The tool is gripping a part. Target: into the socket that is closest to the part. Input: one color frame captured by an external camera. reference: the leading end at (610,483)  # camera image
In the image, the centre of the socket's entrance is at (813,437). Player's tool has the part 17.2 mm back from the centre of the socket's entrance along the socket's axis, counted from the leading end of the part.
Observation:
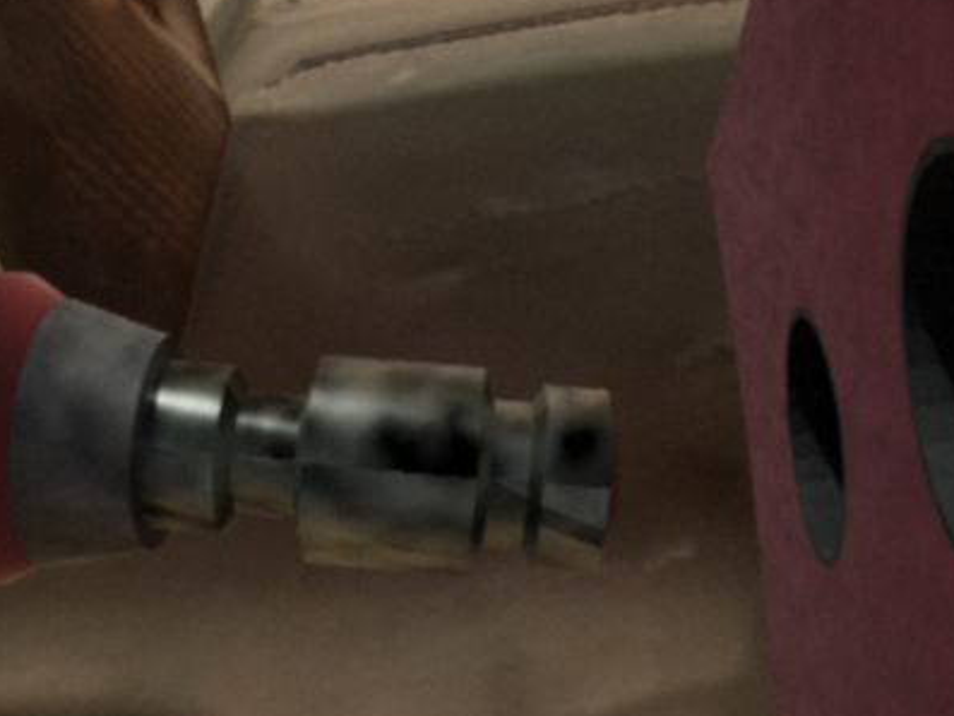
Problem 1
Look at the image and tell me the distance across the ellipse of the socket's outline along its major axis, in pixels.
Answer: 244

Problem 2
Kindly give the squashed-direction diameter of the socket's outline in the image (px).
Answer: 50

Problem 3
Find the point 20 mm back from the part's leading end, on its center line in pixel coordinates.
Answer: (364,463)

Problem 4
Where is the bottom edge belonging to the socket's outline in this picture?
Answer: (825,558)

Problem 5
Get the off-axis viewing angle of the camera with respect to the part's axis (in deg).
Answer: 82

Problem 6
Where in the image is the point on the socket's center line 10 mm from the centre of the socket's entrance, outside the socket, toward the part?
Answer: (694,452)

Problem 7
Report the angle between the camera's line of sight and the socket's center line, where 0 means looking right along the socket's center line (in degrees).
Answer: 78

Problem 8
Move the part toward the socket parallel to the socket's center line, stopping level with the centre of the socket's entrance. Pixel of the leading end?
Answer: (815,458)

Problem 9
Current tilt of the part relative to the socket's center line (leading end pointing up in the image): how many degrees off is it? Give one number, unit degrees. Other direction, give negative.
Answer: -11

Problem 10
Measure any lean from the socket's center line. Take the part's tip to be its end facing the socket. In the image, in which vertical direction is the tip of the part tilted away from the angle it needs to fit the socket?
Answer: Down

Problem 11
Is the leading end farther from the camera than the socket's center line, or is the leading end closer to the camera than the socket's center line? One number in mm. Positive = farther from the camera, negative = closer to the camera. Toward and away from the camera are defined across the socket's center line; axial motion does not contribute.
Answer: -0.1

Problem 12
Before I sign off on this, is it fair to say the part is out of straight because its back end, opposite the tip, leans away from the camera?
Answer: No

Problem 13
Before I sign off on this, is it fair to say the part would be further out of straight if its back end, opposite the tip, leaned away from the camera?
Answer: No

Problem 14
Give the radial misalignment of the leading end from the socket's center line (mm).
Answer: 1.7
